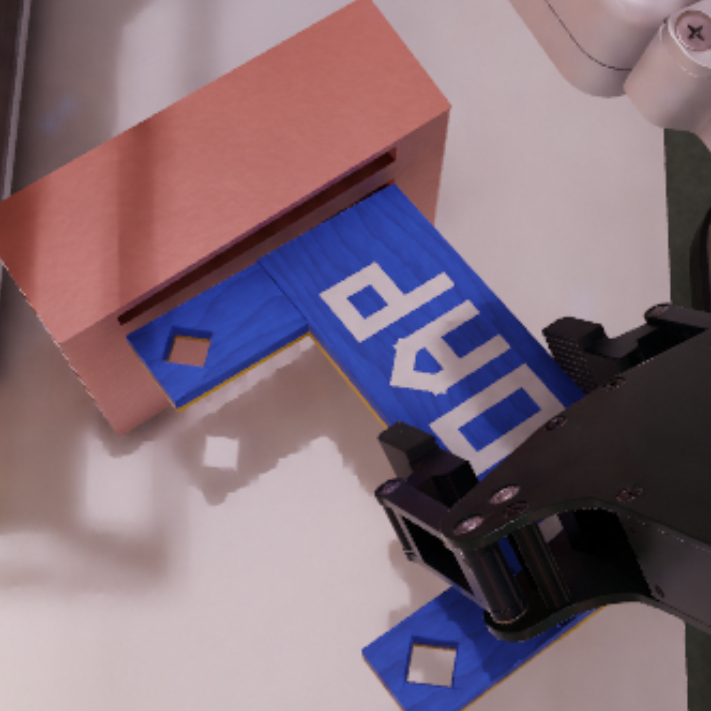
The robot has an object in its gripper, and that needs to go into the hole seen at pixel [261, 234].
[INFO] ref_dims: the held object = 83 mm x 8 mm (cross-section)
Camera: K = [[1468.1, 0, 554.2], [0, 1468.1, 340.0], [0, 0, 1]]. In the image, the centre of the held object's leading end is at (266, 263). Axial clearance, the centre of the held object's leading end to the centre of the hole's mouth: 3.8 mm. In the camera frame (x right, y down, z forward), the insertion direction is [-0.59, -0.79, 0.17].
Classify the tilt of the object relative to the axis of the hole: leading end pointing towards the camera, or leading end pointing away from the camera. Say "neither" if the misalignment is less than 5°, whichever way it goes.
Away
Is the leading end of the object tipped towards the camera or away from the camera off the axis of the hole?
Away
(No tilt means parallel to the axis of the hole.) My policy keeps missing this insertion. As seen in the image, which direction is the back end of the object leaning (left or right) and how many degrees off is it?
Right, 4 degrees
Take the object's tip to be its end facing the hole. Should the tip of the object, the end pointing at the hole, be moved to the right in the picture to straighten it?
Yes
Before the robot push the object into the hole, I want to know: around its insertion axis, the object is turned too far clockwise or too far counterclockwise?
Too far clockwise
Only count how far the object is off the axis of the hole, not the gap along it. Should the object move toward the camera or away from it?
toward
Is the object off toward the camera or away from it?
away
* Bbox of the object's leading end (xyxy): [126, 182, 394, 345]
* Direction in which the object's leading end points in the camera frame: [-0.62, -0.68, 0.38]
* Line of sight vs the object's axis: 58°
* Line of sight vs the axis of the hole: 70°
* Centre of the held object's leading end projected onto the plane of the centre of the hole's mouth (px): (258, 252)
